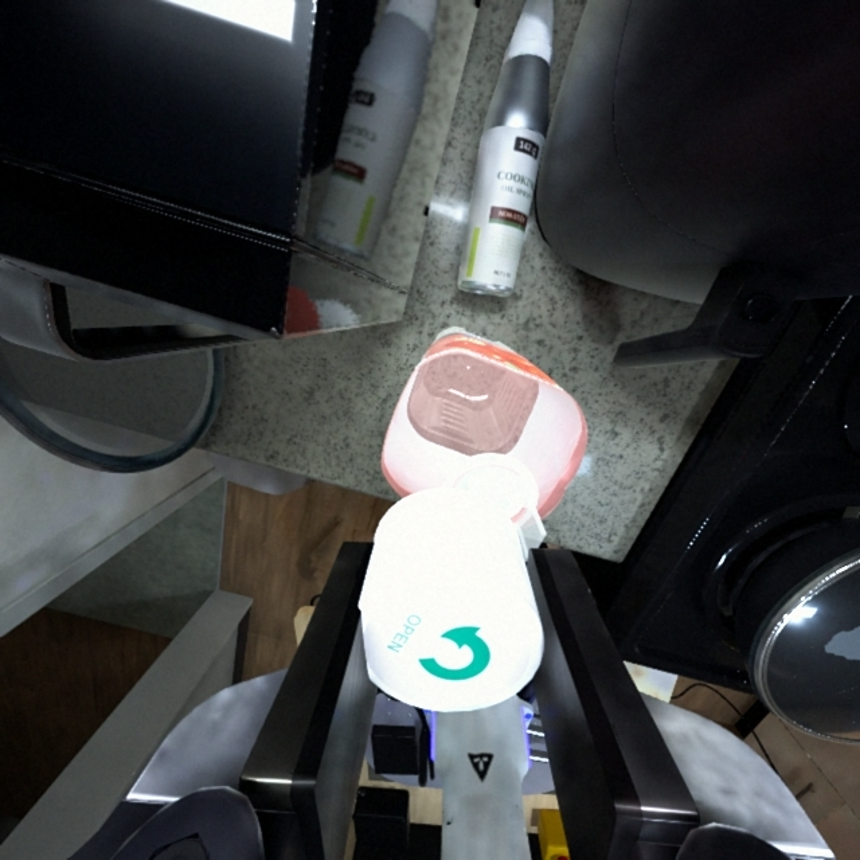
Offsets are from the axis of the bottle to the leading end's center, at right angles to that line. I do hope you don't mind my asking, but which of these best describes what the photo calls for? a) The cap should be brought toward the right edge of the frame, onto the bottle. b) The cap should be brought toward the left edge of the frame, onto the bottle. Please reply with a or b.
a
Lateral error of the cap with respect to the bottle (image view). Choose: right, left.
Left
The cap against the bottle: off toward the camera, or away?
toward the camera
